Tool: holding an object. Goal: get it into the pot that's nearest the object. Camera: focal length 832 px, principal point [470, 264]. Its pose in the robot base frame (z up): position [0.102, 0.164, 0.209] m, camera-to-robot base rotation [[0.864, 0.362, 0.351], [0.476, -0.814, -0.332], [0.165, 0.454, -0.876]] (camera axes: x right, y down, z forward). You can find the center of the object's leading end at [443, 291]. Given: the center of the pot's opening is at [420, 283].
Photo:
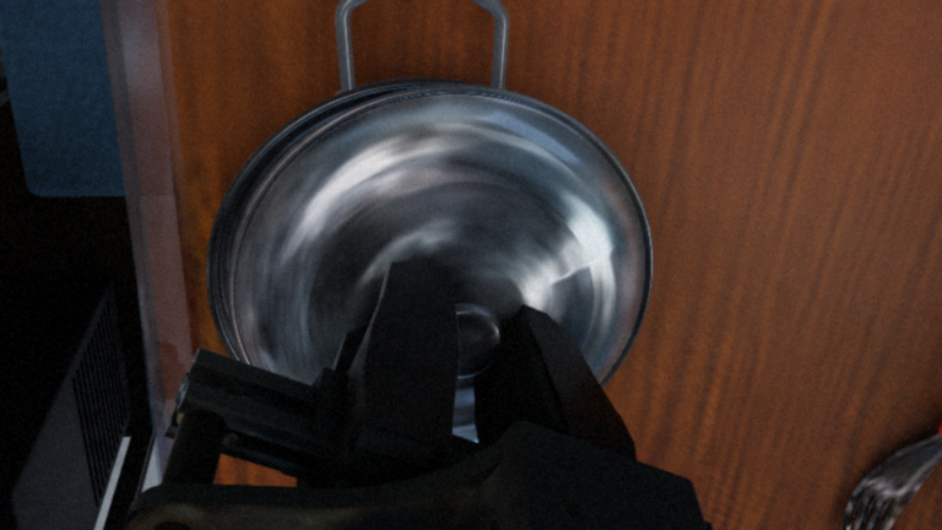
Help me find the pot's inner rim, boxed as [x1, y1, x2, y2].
[217, 86, 611, 438]
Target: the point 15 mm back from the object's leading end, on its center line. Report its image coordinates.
[453, 325]
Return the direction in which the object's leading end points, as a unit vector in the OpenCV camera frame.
[-0.17, -0.44, 0.88]
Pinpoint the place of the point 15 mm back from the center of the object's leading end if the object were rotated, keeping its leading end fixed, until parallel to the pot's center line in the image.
[453, 325]
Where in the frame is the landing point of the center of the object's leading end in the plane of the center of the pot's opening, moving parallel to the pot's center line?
[435, 263]
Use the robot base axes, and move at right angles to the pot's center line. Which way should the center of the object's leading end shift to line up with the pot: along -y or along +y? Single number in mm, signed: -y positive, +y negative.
6.3
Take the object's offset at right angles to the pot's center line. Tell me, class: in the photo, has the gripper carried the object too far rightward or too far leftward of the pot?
It has carried it too far rightward.
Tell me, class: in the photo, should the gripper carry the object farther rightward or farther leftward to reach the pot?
It should carry it farther leftward.
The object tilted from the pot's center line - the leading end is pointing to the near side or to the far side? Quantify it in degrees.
far side, 0.6°
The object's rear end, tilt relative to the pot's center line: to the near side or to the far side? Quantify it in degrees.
near side, 0.6°
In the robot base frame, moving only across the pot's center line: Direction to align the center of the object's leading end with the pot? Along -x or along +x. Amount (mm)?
-x, 0.8 mm
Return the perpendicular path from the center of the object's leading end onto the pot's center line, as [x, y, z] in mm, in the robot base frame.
[-0.8, -6.3, 0.0]
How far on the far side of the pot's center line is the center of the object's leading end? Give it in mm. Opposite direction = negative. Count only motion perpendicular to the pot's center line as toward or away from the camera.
-4.3
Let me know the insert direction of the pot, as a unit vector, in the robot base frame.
[0.00, 0.00, -1.00]
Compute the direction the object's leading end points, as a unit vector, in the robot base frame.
[0.00, -0.01, -1.00]
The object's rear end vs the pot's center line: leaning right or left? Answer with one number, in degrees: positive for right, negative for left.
0.5
